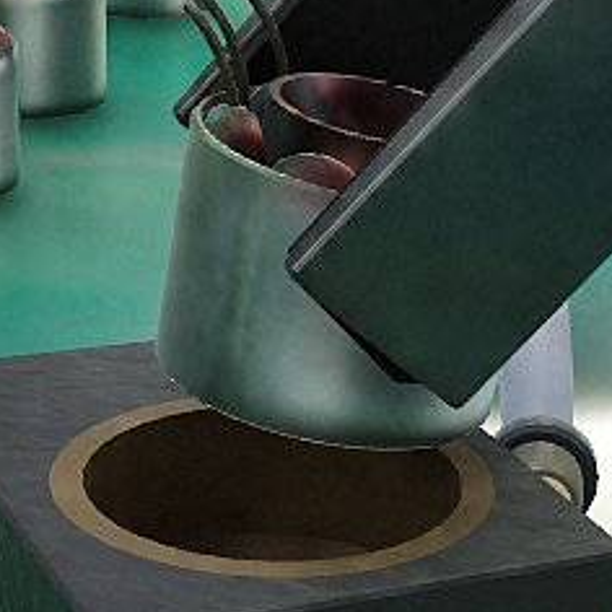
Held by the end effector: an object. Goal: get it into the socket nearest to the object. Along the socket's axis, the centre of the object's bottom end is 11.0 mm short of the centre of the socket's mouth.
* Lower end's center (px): (324, 376)
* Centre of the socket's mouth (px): (274, 478)
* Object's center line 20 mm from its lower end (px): (351, 235)
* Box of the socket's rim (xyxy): [83, 405, 462, 561]
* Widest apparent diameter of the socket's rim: 380 px
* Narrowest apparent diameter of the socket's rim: 156 px
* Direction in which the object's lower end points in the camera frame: [-0.22, 0.87, 0.44]
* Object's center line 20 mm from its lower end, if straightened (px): (328, 231)
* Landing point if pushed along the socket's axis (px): (321, 451)
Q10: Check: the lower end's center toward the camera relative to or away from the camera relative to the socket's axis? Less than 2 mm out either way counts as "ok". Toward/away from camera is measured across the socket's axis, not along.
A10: Away
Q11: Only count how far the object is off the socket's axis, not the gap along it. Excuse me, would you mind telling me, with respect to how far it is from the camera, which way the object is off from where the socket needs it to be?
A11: Too far from the camera
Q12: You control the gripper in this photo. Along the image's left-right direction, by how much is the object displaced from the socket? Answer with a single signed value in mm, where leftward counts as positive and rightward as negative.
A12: -6 mm
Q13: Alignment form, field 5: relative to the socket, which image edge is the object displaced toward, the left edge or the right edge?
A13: Right edge
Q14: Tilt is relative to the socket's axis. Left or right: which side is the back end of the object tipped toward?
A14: Right
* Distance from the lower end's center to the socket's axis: 11 mm
